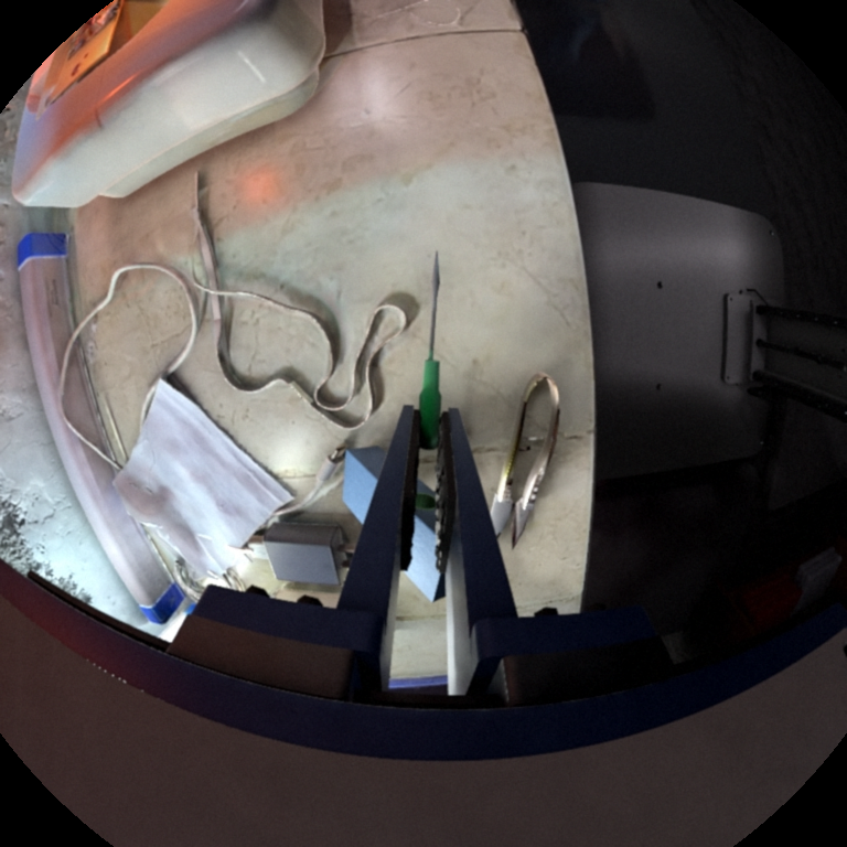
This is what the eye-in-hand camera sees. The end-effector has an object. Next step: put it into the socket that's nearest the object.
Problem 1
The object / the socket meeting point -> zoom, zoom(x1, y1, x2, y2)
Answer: zoom(330, 360, 550, 580)
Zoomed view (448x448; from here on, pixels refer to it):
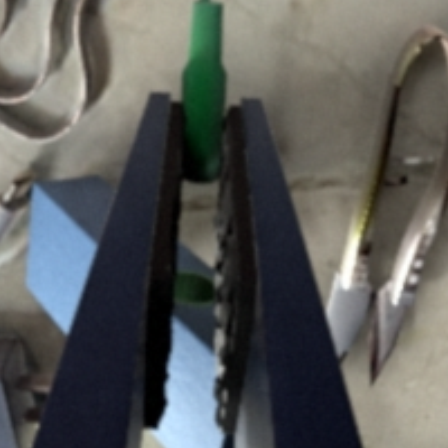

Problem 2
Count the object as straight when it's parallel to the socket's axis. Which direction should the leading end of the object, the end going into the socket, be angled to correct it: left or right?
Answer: left

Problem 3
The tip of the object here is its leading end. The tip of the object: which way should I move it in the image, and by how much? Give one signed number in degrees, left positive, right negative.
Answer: 7°

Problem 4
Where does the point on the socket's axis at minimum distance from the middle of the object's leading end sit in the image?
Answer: (213, 168)

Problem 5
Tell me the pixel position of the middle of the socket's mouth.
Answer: (191, 287)

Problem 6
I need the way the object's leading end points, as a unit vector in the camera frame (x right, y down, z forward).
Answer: [-0.04, 0.95, 0.31]

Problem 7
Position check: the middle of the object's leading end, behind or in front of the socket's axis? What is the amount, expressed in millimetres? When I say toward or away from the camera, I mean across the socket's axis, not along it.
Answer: 5.8 mm in front

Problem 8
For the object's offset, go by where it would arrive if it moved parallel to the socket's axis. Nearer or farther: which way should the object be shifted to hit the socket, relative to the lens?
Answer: Farther

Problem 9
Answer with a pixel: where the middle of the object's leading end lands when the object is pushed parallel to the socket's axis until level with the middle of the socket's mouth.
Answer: (177, 301)

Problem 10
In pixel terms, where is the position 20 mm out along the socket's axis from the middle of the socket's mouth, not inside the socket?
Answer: (207, 197)

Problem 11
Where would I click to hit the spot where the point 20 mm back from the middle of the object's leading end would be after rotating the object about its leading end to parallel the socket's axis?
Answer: (218, 70)

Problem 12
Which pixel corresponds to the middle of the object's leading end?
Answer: (199, 178)

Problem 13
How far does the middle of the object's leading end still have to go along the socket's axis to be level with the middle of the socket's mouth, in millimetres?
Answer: 26.0 mm

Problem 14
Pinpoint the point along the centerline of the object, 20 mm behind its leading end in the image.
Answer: (205, 68)
